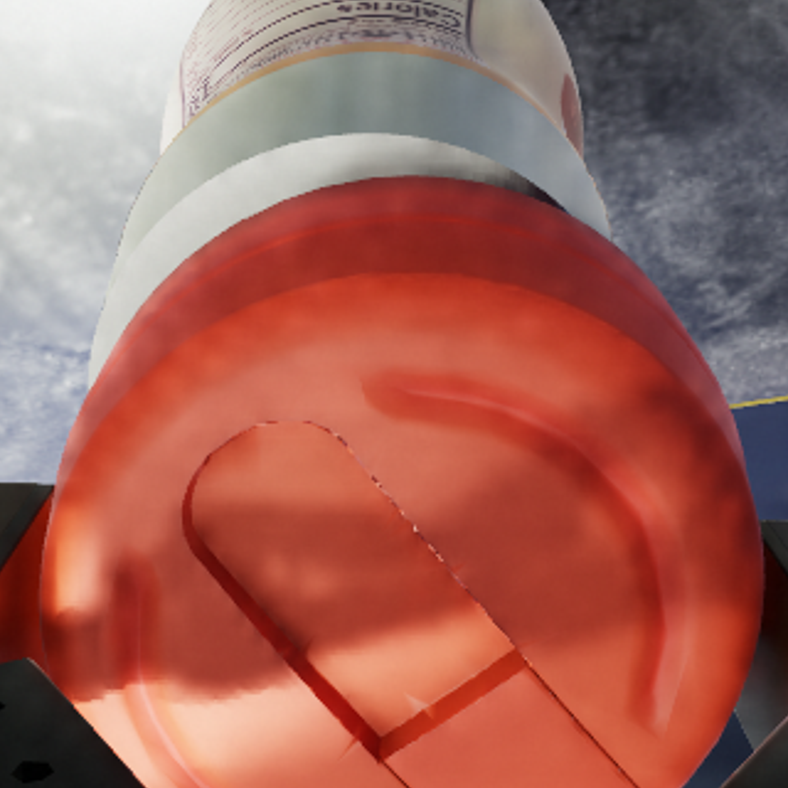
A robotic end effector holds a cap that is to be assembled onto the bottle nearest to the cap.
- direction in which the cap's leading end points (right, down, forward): [0.03, -0.39, 0.92]
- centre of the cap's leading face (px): (394, 486)
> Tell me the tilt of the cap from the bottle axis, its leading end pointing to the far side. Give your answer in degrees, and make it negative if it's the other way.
4
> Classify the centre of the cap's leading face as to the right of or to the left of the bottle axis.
right
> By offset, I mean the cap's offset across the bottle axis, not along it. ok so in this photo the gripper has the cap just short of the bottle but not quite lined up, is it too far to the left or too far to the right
too far to the right
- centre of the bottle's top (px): (363, 405)
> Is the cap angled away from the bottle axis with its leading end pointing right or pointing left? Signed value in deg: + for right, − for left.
-1
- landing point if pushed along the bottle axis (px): (395, 448)
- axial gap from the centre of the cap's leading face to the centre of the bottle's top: 8.7 mm
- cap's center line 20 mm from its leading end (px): (395, 575)
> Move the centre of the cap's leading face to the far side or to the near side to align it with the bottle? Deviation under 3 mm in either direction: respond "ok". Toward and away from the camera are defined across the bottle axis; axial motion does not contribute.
near side
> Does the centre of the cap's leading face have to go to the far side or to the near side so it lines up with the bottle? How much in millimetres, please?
5.8 mm to the near side
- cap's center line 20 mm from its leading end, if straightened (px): (392, 586)
